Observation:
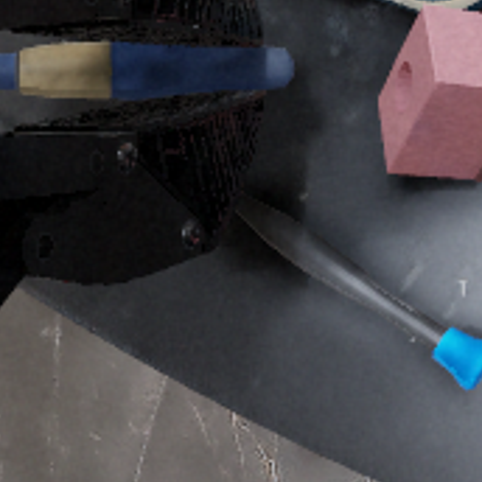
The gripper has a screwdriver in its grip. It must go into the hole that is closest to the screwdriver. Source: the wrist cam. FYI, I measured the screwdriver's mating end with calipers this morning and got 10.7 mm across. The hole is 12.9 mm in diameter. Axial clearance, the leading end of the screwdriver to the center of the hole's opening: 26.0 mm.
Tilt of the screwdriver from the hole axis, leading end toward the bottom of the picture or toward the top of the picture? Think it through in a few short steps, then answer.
Leading end at (292, 67)
50 mm back along its center line: (85, 70)
If it were straight, that would be at (87, 46)
The difference has a component of 24.3 px toward the bottom of the picture
At about 4.38 px/mm, that's 24.3 / 4.38 = 5.5 mm
Its tail end leans asin(5.5 / 50) = 6° that way, so its leading end points toward the top of the picture
=> up
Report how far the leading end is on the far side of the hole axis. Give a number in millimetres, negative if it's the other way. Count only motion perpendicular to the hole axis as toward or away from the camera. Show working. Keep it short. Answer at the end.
Leading end at (292, 67), hole at (403, 88)
Gap along the axis ≈ 26.0 mm
Pushed straight in, it lands at (393, 79)
Its miss has a component of 10.3 px further from the camera
Scale that way ≈ 1.25 px/mm
Offset = 10.3 / 1.25 = 8.2 mm
=> +8.2
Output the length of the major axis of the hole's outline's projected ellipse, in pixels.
53 px
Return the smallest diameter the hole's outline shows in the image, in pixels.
17 px
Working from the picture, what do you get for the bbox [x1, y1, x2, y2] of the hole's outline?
[394, 61, 412, 115]
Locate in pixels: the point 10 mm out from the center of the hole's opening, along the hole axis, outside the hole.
(363, 84)
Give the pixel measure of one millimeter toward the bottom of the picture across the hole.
4.1
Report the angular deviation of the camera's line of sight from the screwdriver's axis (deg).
76 degrees
